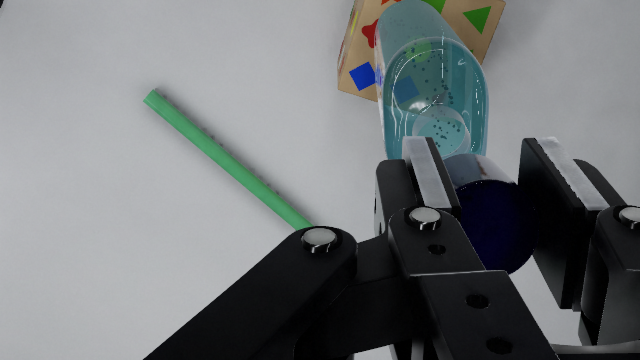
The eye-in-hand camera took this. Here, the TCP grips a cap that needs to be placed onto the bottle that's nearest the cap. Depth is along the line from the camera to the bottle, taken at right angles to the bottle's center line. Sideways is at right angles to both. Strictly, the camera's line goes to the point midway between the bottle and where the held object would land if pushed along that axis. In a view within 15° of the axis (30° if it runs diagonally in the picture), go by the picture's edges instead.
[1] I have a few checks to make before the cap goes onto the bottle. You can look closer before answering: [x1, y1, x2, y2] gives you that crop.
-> [300, 40, 560, 300]
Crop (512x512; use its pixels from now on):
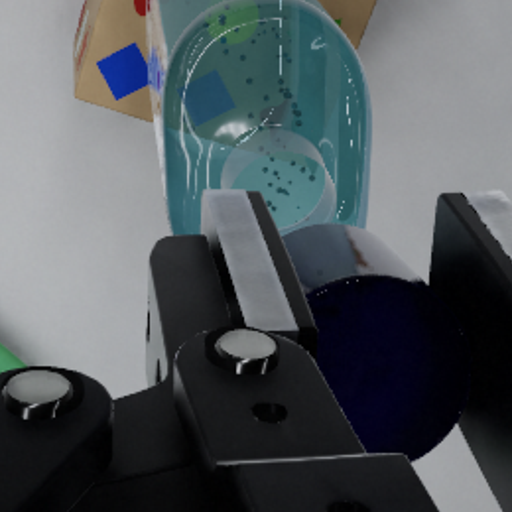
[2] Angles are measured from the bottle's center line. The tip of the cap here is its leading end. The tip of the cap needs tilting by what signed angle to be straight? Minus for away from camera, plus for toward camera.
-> +7°
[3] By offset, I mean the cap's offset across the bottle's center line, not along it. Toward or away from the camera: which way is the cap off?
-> Away from the camera
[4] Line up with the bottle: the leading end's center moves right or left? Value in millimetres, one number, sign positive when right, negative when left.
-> 0
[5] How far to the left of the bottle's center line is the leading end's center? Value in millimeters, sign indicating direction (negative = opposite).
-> 0
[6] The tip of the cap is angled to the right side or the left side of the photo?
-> It is angled to the left side.
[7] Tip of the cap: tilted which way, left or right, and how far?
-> 3° to the left
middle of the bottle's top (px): (276, 180)
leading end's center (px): (325, 309)
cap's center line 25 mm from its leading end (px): (364, 374)
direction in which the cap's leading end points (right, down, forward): [0.03, -0.26, 0.96]
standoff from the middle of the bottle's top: 32 mm
